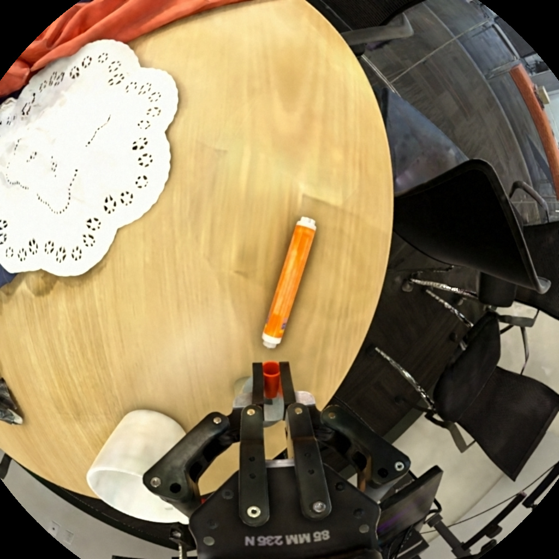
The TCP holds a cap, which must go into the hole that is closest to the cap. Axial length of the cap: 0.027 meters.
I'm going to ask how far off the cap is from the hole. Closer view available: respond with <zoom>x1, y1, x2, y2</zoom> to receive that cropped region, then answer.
<zoom>230, 340, 330, 440</zoom>
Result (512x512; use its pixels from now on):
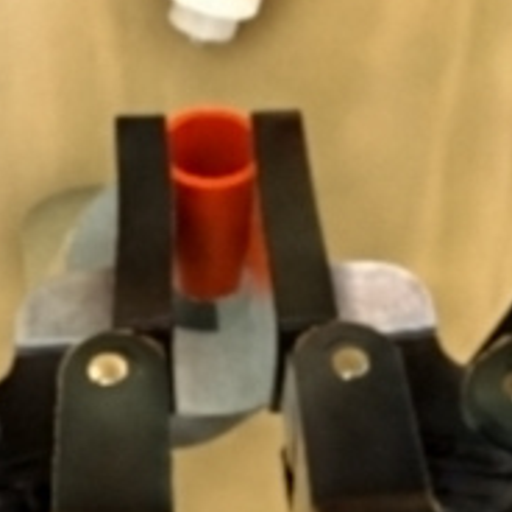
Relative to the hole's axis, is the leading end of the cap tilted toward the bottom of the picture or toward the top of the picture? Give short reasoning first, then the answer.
Leading end at (208, 274)
20 mm back along its center line: (210, 183)
If it were straight, that would be at (252, 226)
The difference has a component of 42.3 px toward the top of the picture
At about 6.68 px/mm, that's 42.3 / 6.68 = 6.3 mm
Its rear end leans asin(6.3 / 20) = 18° that way, so its leading end points toward the bottom of the picture
Answer: down
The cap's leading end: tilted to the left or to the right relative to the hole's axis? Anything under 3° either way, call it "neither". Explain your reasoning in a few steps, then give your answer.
Leading end at (208, 274)
20 mm back along its center line: (210, 183)
If it were straight, that would be at (252, 226)
The difference has a component of 39.3 px to the left
At about 7.18 px/mm, that's 39.3 / 7.18 = 5.5 mm
Its rear end leans asin(5.5 / 20) = 16° that way, so its leading end points to the right
Answer: right
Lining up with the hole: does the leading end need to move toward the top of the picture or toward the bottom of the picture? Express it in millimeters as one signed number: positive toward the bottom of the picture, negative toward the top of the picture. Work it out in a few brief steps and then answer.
Leading end at (208, 274), hole at (202, 284)
Gap along the axis ≈ 3.2 mm
Pushed straight in, it lands at (202, 281)
Its miss has a component of 3.1 px toward the top of the picture
Scale that way ≈ 6.14 px/mm
Offset = 3.1 / 6.14 = 0.5 mm
Answer: 0.5
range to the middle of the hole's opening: 18.5 cm
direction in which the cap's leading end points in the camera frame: [-0.03, 0.92, 0.40]
